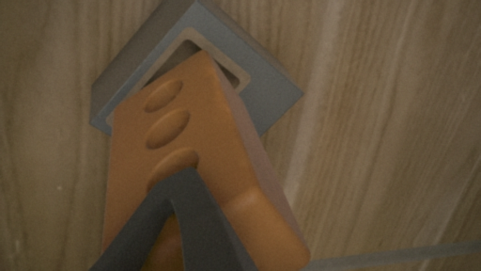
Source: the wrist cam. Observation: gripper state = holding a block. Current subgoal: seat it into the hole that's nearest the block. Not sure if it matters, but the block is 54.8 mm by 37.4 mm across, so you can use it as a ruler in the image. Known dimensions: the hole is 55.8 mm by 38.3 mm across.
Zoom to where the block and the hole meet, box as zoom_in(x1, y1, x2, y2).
zoom_in(40, 11, 300, 271)
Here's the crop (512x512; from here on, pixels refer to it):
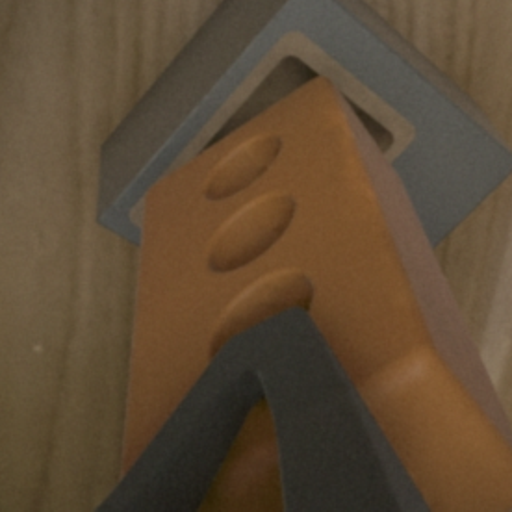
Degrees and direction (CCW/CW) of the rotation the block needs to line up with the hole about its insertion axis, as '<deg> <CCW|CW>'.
15 CCW
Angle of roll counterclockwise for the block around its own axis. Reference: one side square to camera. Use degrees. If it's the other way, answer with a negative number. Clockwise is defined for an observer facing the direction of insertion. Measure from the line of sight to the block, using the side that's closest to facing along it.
26
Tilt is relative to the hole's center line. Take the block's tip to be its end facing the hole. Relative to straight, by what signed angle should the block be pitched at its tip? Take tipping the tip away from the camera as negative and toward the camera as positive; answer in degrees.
+3°
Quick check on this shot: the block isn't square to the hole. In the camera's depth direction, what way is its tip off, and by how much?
Away from the camera, 3°
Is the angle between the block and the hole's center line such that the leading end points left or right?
Right
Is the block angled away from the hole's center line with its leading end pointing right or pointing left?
Right
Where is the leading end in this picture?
(275, 183)
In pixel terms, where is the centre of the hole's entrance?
(274, 174)
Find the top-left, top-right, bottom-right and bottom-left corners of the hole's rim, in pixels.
(289, 50), (398, 138), (262, 280), (147, 211)
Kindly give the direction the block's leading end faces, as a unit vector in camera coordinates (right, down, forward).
[-0.20, -0.52, 0.83]
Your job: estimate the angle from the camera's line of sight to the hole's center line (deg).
30
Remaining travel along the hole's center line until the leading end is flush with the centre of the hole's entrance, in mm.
5.5 mm
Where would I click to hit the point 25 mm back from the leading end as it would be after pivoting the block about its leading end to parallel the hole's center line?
(289, 236)
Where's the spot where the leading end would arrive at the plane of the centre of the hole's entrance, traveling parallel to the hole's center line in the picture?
(272, 173)
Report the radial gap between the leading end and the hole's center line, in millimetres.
0.7
